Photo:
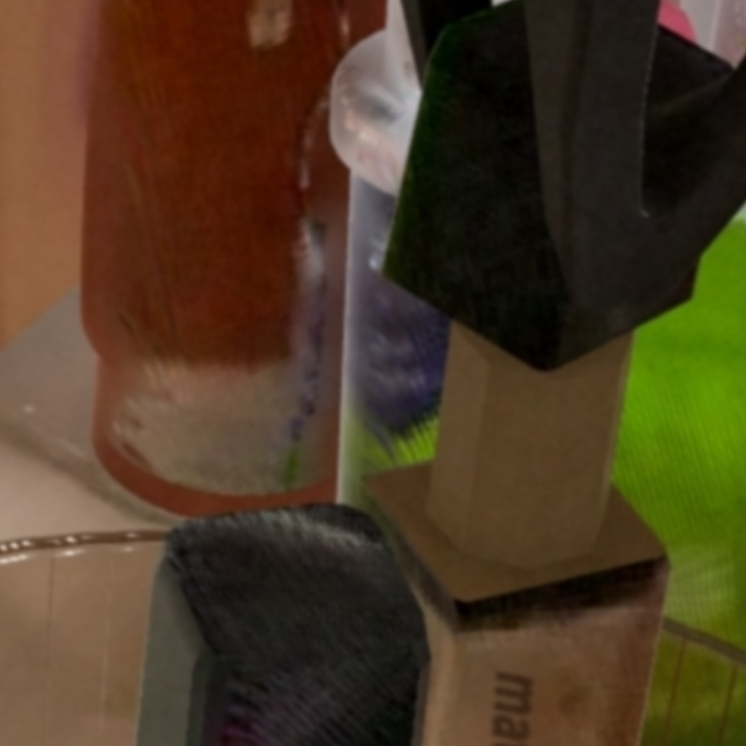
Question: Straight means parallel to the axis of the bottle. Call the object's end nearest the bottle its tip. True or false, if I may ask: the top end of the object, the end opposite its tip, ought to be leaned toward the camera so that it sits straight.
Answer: True
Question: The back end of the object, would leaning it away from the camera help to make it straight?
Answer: No
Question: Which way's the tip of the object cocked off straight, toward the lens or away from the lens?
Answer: Toward
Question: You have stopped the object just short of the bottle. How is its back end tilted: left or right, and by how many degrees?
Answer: Right, 3°
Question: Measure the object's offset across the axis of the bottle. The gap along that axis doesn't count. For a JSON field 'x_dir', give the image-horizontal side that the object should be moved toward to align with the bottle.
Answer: right
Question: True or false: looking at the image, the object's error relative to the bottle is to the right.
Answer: False
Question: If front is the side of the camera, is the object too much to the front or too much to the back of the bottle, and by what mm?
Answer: Too much to the back, 1 mm.
